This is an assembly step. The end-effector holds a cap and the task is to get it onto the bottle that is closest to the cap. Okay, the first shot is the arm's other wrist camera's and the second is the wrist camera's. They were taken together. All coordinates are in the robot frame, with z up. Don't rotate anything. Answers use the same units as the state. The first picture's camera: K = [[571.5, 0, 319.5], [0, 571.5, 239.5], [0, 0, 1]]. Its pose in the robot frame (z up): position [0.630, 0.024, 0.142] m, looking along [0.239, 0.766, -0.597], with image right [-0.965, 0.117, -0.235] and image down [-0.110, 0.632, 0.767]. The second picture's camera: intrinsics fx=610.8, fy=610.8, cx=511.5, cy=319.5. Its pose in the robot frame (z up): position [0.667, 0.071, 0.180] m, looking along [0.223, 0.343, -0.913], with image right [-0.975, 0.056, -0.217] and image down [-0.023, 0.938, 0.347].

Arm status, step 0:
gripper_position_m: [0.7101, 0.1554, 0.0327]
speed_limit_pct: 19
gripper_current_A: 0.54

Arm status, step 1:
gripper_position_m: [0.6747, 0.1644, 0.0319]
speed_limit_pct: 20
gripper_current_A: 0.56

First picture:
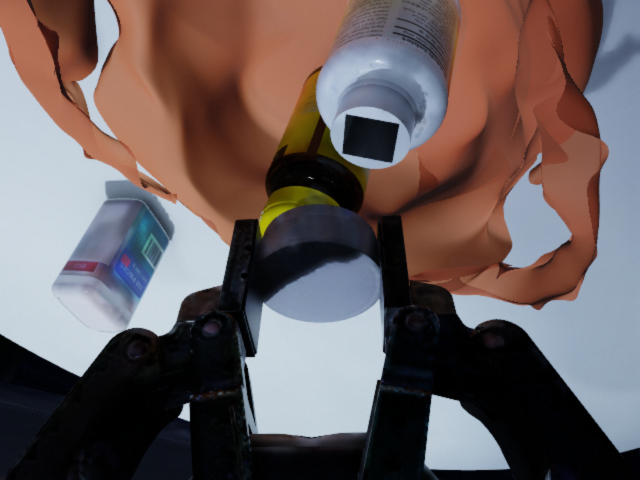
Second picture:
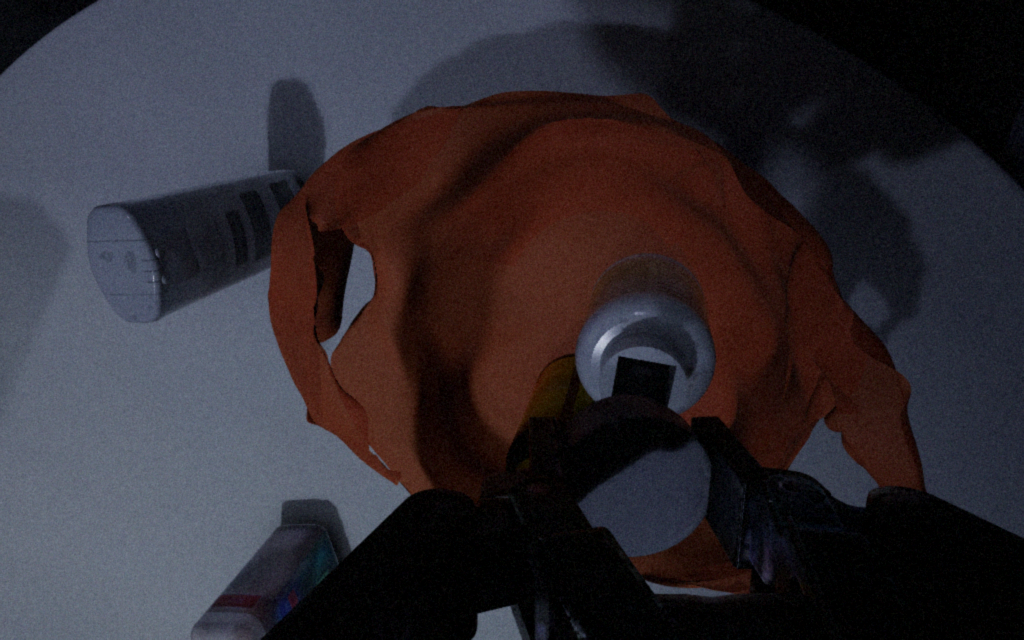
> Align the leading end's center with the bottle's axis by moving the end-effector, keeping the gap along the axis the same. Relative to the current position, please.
[-0.0040, 0.0099, 0.0000]
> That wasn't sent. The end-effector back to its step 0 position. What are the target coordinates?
[0.7101, 0.1554, 0.0327]
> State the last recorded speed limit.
20%
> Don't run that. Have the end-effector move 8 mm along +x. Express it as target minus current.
[0.0080, 0.0000, 0.0000]
